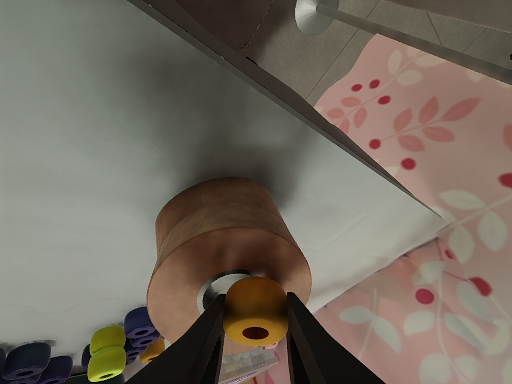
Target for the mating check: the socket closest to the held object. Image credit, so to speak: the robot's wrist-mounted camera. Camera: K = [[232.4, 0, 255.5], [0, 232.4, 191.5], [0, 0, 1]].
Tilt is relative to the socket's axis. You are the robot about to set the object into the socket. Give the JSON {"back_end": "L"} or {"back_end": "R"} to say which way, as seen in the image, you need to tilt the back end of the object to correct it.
{"back_end": "R"}

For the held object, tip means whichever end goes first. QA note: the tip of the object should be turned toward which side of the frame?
Left

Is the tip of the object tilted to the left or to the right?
The tip is tilted to the right.

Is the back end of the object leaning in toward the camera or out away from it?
away

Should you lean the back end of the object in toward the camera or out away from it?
toward

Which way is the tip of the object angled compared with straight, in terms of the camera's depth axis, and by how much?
Toward the camera, 12°

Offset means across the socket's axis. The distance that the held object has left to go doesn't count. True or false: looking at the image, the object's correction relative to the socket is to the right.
False

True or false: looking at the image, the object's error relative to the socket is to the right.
True

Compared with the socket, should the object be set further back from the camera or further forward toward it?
Further back
